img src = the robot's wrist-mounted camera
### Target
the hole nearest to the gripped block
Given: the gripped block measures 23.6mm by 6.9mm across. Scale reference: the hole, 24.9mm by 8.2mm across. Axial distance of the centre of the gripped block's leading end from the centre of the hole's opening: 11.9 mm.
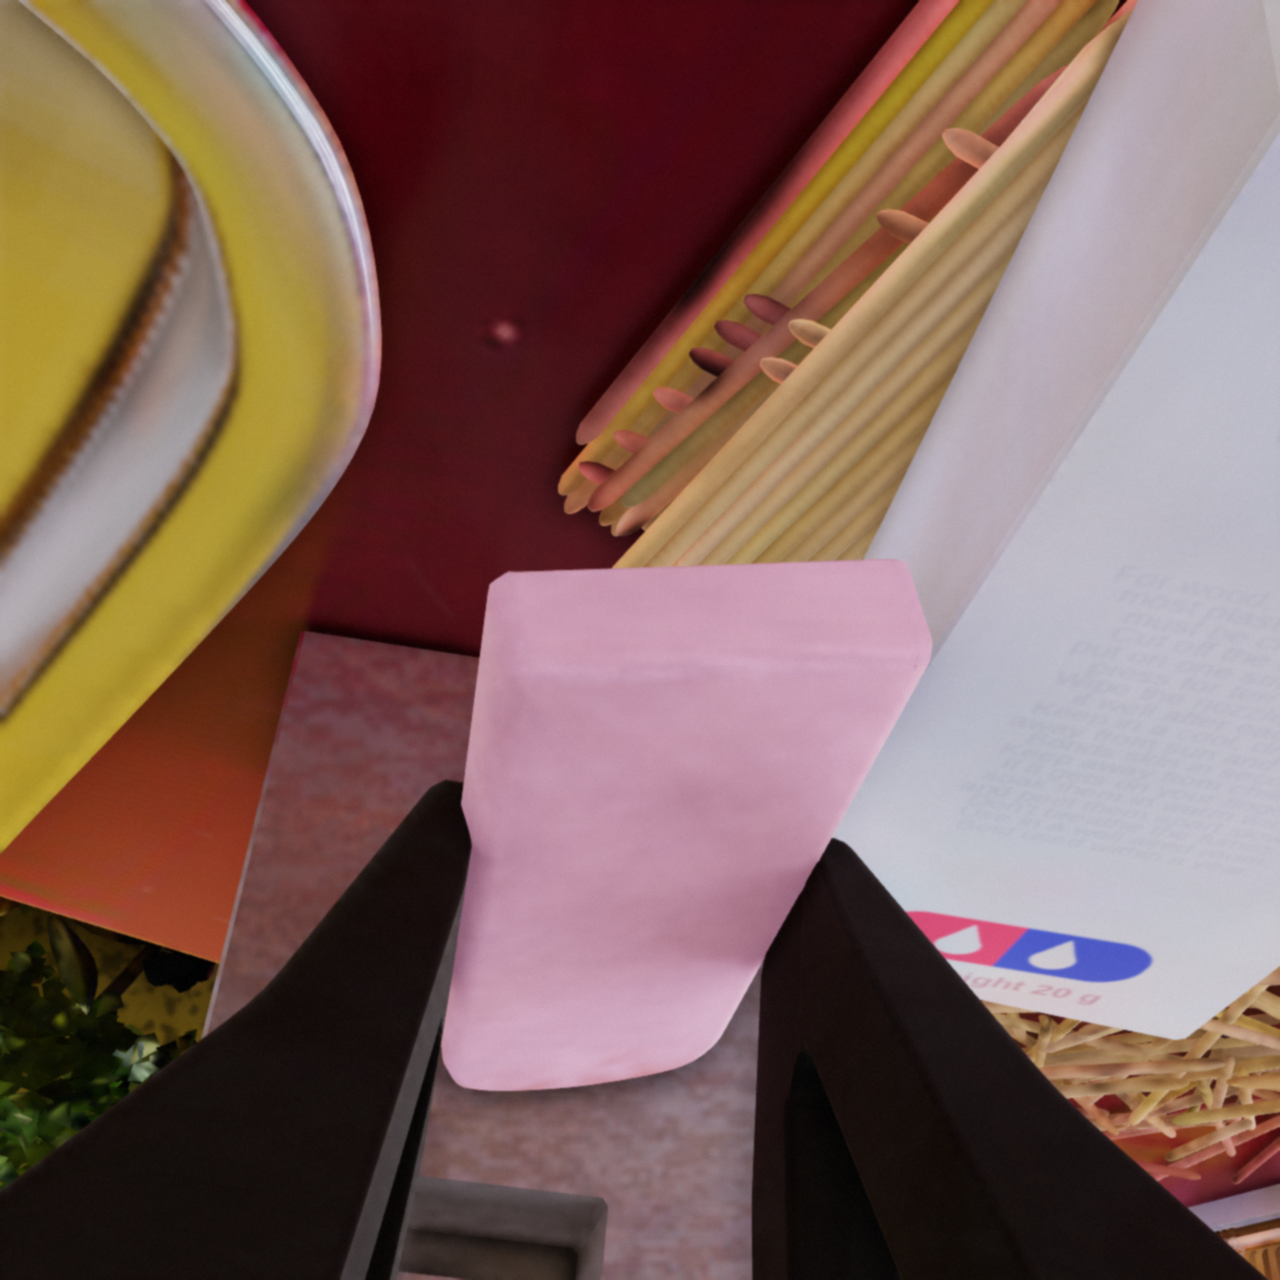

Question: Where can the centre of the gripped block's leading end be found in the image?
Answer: (569, 1053)

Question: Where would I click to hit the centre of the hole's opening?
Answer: (466, 1229)

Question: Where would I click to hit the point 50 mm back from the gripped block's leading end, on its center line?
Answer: (666, 767)

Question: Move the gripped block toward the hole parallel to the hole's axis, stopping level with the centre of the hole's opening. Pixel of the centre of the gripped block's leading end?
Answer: (553, 1093)

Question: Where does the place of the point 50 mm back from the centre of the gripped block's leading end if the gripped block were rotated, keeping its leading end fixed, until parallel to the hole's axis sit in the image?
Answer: (672, 789)

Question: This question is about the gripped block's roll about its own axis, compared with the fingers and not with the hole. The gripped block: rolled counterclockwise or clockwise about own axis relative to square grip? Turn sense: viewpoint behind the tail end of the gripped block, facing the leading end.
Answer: Counterclockwise

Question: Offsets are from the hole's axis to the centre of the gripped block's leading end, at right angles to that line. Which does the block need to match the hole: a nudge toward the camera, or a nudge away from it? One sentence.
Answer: It needs a nudge toward the camera.

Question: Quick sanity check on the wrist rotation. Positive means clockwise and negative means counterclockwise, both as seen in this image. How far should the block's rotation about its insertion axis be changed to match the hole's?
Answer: 14°

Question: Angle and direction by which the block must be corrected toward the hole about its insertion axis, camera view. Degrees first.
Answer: 14° clockwise

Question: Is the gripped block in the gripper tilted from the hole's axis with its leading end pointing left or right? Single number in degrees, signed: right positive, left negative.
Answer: 1

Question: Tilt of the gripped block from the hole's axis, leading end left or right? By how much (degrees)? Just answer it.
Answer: Right, 1°

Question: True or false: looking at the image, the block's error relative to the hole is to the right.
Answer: True

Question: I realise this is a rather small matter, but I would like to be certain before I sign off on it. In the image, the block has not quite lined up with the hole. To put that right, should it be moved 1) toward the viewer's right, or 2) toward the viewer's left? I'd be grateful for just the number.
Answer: 2

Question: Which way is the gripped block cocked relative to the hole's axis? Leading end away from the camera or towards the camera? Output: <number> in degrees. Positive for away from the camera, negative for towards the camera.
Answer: -2

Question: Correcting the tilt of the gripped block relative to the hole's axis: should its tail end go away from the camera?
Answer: No

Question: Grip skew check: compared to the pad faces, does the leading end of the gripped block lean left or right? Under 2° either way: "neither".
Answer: neither
